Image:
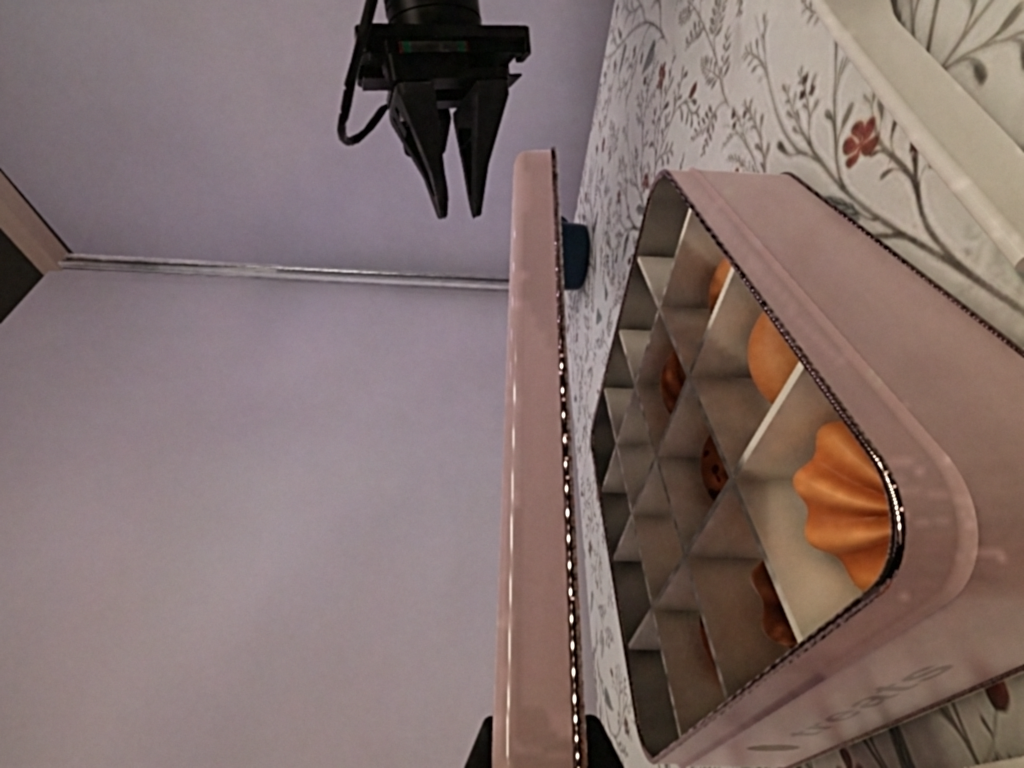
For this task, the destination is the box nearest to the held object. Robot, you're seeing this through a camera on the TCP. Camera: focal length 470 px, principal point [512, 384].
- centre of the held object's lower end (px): [556, 488]
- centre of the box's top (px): [651, 455]
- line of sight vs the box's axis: 71.1°
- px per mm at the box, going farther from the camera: 0.8
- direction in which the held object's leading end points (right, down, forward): [1.00, -0.01, -0.06]
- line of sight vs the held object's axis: 88.1°
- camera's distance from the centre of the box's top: 20.9 cm
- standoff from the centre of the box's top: 41.3 mm
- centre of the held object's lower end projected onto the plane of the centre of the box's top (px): [660, 491]
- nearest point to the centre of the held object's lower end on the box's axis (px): [554, 451]
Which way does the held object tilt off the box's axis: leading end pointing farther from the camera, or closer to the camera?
closer
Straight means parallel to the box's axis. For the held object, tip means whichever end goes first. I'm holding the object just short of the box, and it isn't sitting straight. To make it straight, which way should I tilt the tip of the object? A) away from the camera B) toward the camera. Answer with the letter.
A
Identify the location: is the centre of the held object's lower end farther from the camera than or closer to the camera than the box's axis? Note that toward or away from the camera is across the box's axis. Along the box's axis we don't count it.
closer
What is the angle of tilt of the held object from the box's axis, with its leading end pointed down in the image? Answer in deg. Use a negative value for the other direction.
-1.8
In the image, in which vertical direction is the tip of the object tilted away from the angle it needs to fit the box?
Up
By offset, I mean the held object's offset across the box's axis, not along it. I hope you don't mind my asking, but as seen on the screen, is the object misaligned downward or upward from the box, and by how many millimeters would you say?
Downward, 14.5 mm
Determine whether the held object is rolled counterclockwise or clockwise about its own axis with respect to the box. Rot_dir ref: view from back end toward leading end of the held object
clockwise
